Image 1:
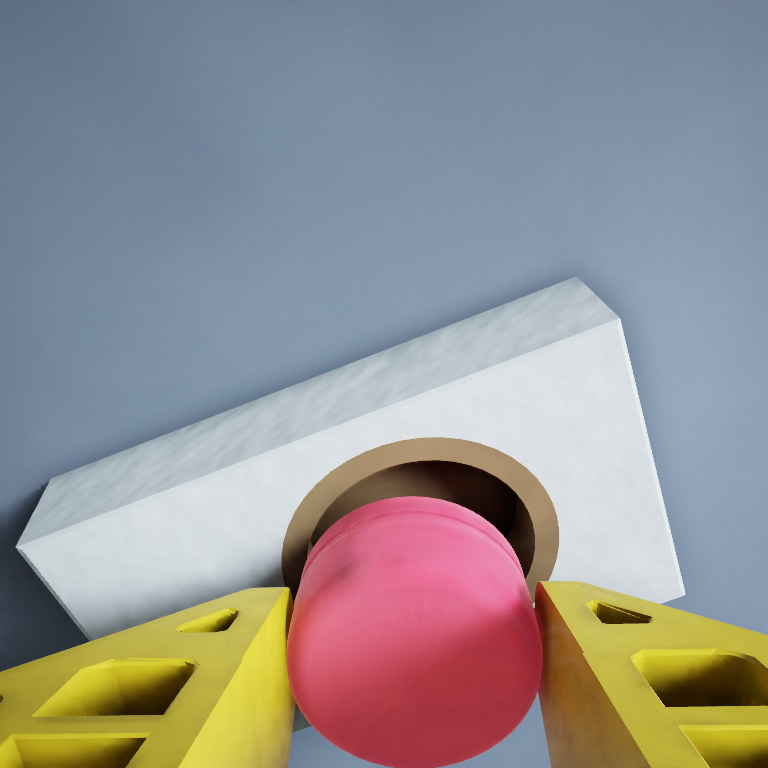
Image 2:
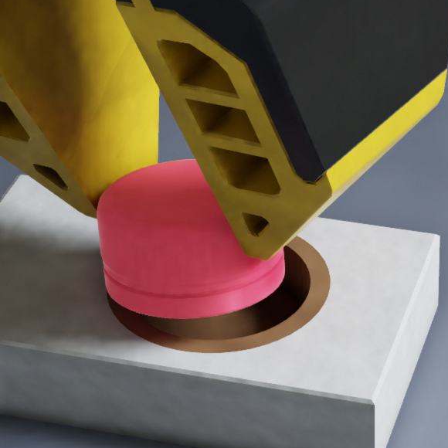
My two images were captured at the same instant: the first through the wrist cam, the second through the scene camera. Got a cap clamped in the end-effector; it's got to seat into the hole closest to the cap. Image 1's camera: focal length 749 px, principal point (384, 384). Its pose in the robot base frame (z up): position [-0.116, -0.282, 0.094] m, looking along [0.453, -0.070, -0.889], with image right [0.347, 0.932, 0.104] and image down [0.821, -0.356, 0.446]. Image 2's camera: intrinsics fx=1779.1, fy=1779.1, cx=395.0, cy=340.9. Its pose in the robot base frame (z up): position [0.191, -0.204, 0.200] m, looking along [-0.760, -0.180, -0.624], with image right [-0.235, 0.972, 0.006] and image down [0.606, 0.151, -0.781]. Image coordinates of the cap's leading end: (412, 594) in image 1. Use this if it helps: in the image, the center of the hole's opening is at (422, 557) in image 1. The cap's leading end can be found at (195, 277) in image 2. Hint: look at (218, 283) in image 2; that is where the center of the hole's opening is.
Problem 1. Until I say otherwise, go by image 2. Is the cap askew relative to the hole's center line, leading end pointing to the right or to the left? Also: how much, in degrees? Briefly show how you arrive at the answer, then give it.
Leading end at (195, 277)
10 mm back along its center line: (190, 225)
If it were straight, that would be at (192, 230)
The difference has a component of 0.8 px to the left
At about 5.87 px/mm, that's 0.8 / 5.87 = 0.1 mm
Its rear end leans asin(0.1 / 10) = 1° that way, so its leading end points to the right
Answer: right, 1°
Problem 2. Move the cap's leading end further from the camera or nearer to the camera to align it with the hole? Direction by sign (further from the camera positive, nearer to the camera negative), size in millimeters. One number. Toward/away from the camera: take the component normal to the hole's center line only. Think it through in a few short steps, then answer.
Image 2: leading end at (195, 277), hole at (218, 283)
Image 1: leading end at (412, 594), hole at (422, 557)
Let g be the gap along the axis, d the offset away from image 2's camera, and s the offset to the right in image 2
s ≈ -4.0 mm
In image 2 it looks 1.2 mm out along the axis: 0.8 g + 0.6 d = 1.2
In image 1 it looks 4.5 mm out along the axis: 0.65 g - 0.66 d - 0.38 s = 4.5
Solving: g = 2.8 mm, d = -1.7 mm
Answer: 1.7
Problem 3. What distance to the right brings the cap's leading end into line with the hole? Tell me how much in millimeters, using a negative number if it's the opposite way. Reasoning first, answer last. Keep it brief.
Leading end at (195, 277), hole at (218, 283)
Gap along the axis ≈ 2.8 mm
Pushed straight in, it lands at (196, 290)
Its miss has a component of 22.6 px to the left
Scale that way ≈ 5.71 px/mm
Offset = 22.6 / 5.71 = 4.0 mm
Answer: 4.0
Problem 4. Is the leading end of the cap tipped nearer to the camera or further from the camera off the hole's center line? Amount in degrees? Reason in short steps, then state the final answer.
If it were straight, the cap would be seen about 54° from end-on
It's seen about 64° from end-on
Its rear end leans 64 - 54 = 10° further from the camera, so its leading end points nearer to the camera
Answer: nearer, 10°
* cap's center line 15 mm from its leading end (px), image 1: (413, 669)
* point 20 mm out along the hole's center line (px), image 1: (448, 669)
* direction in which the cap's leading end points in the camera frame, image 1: [0.02, -0.34, 0.94]
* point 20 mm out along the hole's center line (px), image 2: (212, 188)
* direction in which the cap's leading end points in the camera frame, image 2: [0.03, 0.88, 0.48]
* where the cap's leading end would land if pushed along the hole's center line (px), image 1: (409, 580)
